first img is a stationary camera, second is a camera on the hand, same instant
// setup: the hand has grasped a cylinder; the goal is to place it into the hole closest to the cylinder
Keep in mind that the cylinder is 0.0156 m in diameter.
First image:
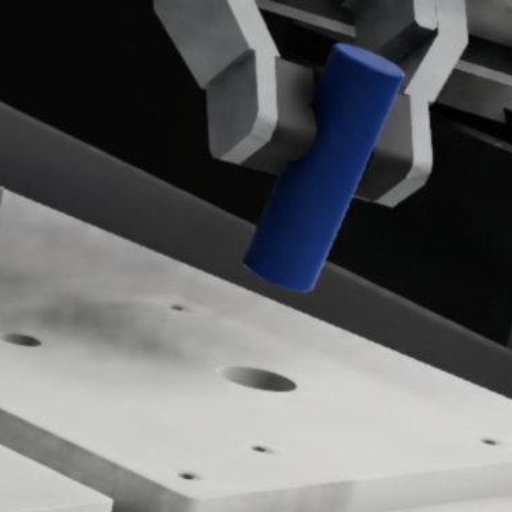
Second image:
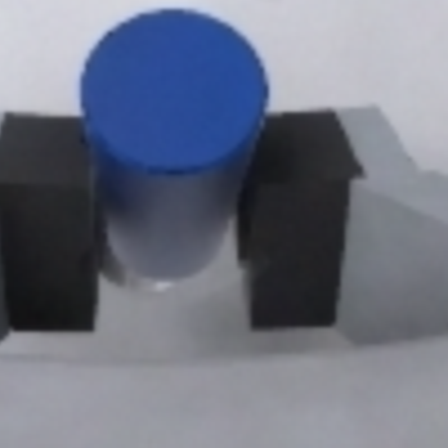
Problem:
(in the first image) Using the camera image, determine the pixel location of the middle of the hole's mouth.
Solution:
(256, 378)
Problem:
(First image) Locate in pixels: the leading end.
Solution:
(276, 276)
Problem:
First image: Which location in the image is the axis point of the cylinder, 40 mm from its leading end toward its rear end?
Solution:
(352, 99)
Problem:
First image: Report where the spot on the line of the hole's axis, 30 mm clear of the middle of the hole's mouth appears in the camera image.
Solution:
(286, 238)
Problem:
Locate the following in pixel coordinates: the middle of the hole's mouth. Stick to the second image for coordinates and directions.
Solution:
(142, 241)
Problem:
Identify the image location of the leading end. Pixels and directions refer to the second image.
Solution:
(166, 227)
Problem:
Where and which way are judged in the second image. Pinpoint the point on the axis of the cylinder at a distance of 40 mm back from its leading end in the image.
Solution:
(172, 124)
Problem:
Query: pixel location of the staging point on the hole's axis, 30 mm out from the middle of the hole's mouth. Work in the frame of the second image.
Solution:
(177, 215)
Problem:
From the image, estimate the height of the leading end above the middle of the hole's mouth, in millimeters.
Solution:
21.9 mm
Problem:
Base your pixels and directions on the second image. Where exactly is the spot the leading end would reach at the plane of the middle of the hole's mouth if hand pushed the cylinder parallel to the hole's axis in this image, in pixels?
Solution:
(142, 244)
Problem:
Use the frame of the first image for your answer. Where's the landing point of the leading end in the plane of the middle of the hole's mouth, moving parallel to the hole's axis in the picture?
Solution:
(255, 377)
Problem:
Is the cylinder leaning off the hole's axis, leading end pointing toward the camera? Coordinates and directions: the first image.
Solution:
no
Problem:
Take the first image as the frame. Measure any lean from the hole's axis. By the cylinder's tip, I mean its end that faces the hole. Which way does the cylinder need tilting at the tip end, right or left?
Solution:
Right
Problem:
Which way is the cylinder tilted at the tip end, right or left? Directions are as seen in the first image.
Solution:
Left
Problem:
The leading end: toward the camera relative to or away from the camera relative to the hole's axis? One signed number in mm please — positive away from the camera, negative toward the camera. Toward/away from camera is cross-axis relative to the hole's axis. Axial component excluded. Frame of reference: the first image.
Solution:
0.4
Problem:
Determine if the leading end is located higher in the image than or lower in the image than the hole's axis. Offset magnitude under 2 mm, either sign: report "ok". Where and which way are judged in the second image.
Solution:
ok
